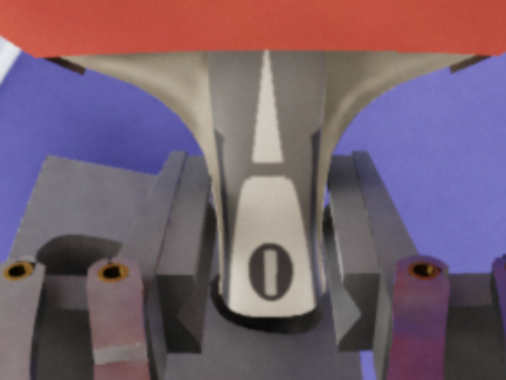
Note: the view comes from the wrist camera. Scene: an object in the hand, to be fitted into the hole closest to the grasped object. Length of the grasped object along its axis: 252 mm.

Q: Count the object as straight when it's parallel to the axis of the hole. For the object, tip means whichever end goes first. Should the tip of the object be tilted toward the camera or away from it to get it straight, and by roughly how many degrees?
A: Toward the camera, 12°

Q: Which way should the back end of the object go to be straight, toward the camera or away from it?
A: Away from the camera, by 12°.

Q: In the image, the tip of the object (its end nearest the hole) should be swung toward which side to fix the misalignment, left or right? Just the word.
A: left

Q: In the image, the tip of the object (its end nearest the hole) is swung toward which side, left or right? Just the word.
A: right
